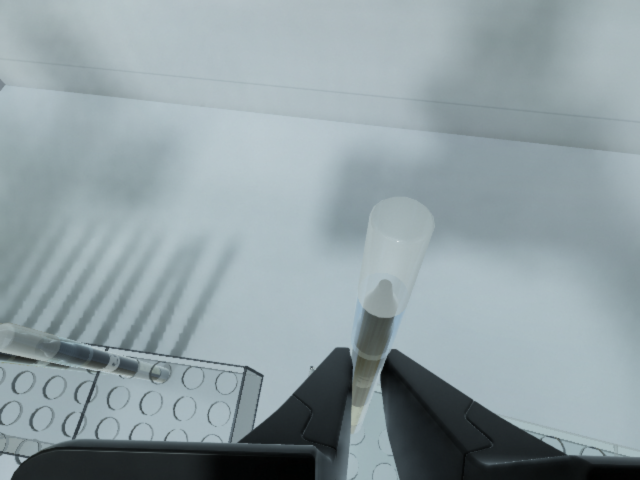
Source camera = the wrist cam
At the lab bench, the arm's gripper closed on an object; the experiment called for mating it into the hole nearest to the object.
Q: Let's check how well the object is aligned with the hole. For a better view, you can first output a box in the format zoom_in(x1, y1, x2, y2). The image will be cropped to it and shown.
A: zoom_in(300, 370, 400, 470)
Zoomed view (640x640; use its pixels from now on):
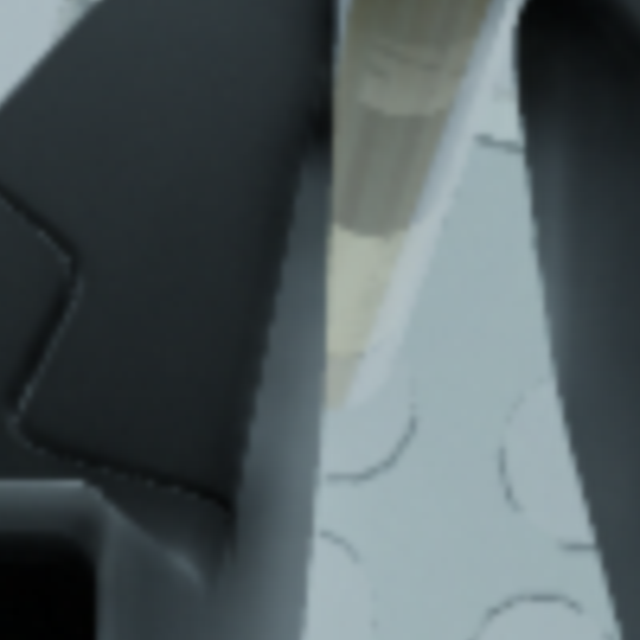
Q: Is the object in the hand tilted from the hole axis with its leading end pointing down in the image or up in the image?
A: Down
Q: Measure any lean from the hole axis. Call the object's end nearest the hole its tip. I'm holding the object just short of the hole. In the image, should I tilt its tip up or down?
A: Up
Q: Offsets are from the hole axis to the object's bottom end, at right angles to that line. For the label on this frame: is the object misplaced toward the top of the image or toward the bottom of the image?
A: Top
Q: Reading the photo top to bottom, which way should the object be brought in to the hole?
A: Toward the bottom
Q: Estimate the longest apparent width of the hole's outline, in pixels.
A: 167
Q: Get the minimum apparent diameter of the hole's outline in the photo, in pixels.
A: 148
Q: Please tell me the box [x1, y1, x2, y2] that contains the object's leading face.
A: [255, 255, 397, 410]
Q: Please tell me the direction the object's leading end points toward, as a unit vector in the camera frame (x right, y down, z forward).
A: [0.01, 0.61, 0.79]
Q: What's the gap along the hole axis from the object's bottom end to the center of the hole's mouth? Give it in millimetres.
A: Can't tell exactly from nearly end-on: roughly 23 to 45 mm. A look from the side would settle it.
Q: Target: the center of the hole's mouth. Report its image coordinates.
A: (339, 393)
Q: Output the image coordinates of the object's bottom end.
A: (326, 331)
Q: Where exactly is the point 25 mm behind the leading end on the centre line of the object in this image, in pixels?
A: (351, 231)
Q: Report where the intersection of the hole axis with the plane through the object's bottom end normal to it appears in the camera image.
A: (342, 408)
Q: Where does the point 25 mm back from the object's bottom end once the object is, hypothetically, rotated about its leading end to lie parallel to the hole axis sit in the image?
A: (327, 333)
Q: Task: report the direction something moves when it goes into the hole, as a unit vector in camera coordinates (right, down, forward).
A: [0.07, 0.43, 0.90]
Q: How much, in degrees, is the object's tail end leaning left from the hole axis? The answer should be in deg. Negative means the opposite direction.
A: -4
